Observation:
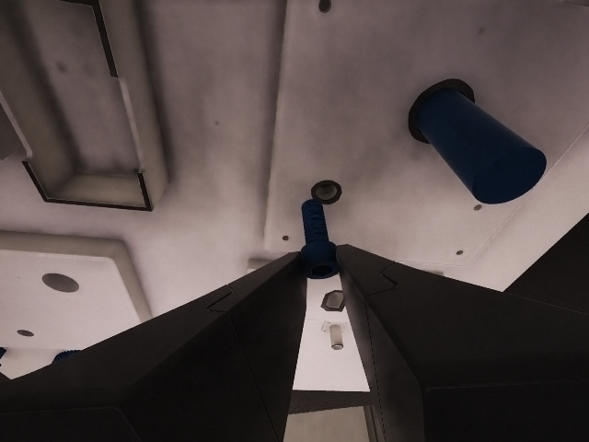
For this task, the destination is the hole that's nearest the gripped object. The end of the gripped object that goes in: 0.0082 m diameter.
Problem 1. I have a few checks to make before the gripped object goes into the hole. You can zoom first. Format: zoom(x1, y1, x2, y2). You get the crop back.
zoom(230, 160, 360, 290)
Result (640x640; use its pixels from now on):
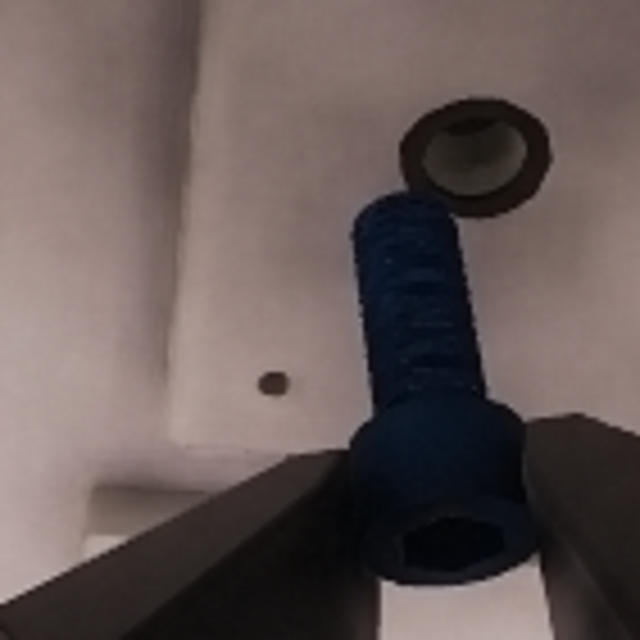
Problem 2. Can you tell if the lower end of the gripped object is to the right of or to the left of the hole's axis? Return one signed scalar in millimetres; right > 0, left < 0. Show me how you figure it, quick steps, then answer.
Leading end at (403, 227), hole at (475, 160)
Gap along the axis ≈ 10.6 mm
Pushed straight in, it lands at (395, 148)
Its miss has a component of 78.0 px left
Scale that way ≈ 11.88 px/mm
Offset = 78.0 / 11.88 = 6.6 mm
Final answer: -6.6
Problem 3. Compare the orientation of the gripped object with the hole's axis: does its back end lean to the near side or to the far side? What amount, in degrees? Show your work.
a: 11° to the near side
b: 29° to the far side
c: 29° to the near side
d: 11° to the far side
If it were straight, the gripped object would be seen about 39° from end-on
It's seen about 50° from end-on
Its back end leans 50 - 39 = 11° to the far side, so its leading end points to the near side
Final answer: d
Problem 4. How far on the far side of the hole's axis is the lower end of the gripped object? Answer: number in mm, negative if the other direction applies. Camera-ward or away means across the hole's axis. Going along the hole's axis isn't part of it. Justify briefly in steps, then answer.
Leading end at (403, 227), hole at (475, 160)
Gap along the axis ≈ 10.6 mm
Pushed straight in, it lands at (395, 148)
Its miss has a component of 23.9 px to the near side
Scale that way ≈ 9.56 px/mm
Offset = 23.9 / 9.56 = 2.5 mm
Final answer: -2.5
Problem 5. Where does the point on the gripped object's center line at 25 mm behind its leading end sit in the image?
(446, 506)
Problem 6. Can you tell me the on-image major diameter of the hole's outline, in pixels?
105 px
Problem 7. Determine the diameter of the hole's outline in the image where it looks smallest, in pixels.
82 px
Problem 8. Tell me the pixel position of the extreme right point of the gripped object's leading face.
(456, 218)
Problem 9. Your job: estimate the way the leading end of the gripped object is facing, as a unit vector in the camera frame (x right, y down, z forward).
[-0.08, -0.79, 0.61]
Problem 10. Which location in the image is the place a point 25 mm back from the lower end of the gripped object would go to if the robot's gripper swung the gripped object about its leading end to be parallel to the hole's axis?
(429, 468)
